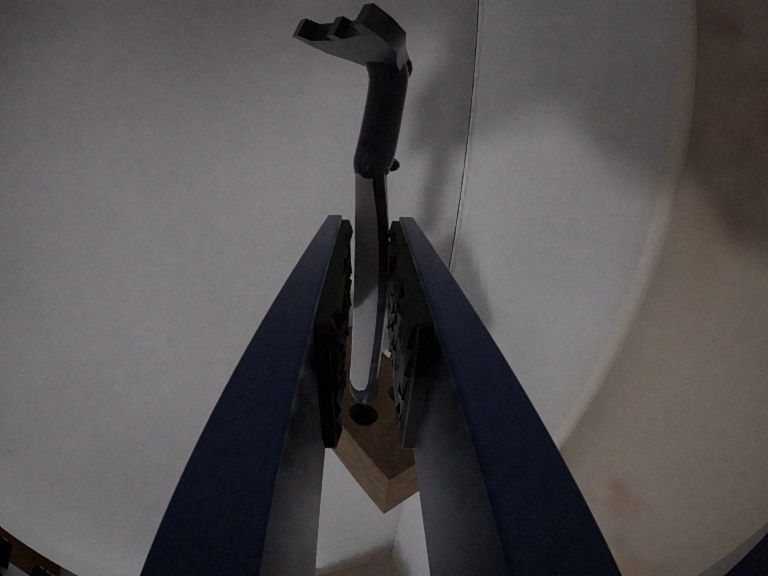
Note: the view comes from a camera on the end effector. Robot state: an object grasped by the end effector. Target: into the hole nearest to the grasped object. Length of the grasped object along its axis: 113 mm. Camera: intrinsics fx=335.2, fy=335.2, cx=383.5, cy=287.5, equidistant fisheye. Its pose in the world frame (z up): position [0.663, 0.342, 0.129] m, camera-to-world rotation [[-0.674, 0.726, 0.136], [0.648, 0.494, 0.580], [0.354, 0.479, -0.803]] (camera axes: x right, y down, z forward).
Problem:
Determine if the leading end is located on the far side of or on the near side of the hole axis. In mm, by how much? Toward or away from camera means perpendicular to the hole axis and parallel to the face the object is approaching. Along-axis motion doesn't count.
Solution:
0.0 mm
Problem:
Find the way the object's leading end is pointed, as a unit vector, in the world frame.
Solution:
[0.70, 0.70, -0.13]
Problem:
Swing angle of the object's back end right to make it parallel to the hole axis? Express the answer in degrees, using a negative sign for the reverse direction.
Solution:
0
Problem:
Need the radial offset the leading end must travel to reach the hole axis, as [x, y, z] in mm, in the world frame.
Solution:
[0.0, 0.0, 0.0]
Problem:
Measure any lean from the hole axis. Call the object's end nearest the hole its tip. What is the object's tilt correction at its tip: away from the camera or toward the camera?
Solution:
The tip needs 8° toward the camera.
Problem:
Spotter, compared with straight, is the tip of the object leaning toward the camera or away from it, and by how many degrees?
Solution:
Away from the camera, 8°
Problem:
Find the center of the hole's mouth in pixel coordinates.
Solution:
(363, 413)
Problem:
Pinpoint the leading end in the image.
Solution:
(363, 395)
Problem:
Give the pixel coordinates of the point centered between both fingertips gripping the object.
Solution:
(369, 264)
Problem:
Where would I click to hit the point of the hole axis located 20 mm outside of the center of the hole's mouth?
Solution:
(363, 378)
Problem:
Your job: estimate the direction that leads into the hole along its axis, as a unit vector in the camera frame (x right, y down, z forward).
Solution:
[-0.05, 0.87, 0.49]
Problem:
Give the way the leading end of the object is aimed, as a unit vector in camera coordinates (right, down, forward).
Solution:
[-0.06, 0.79, 0.60]
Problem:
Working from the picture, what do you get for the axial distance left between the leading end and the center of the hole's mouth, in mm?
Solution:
10.7
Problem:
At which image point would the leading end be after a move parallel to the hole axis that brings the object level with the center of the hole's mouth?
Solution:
(363, 413)
